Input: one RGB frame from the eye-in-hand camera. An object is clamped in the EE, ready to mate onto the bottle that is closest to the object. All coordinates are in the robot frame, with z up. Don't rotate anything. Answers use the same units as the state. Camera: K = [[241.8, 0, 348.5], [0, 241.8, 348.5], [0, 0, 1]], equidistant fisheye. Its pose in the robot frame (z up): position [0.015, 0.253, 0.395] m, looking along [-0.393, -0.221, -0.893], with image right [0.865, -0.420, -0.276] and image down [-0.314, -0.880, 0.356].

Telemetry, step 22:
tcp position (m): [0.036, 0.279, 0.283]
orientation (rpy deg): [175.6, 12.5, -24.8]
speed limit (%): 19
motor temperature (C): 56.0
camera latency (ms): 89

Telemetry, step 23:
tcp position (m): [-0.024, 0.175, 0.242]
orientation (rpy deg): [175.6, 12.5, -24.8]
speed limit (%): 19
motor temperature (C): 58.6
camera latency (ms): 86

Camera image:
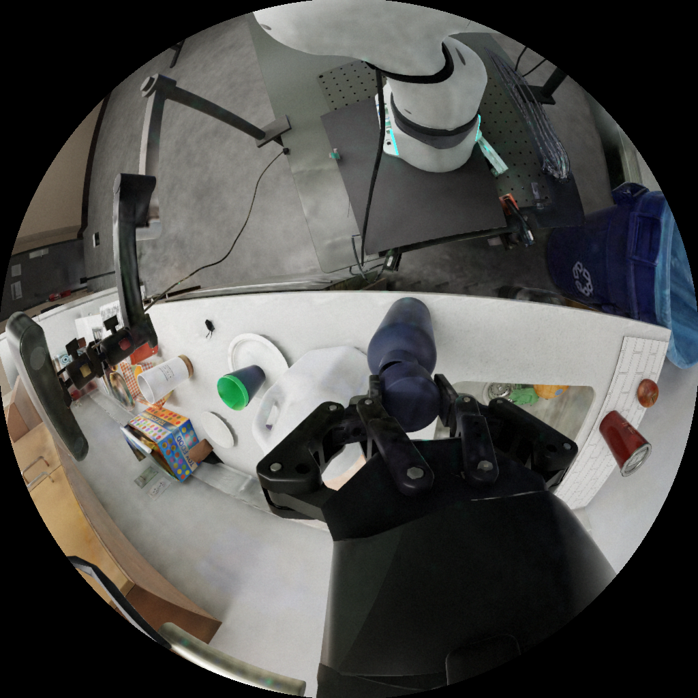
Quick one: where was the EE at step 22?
[0.036, 0.279, 0.283]
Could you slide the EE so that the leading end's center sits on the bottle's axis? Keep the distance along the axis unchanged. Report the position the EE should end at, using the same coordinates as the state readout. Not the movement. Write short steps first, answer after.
Now at [-0.024, 0.175, 0.242]
Move by [-0.009, -0.002, 0.000]
x: -0.024 - 0.009 = -0.033
y: 0.175 - 0.002 = 0.173
z: 0.242 + 0.000 = 0.242
Final answer: [-0.033, 0.173, 0.242]
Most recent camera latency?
86 ms
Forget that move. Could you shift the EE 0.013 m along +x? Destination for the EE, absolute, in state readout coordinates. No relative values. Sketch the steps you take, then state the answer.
Now at [-0.024, 0.175, 0.242]
Move by [0.013, 0.000, 0.000]
x: -0.024 + 0.013 = -0.011
y: 0.175 + 0.000 = 0.175
z: 0.242 + 0.000 = 0.242
Final answer: [-0.011, 0.175, 0.242]
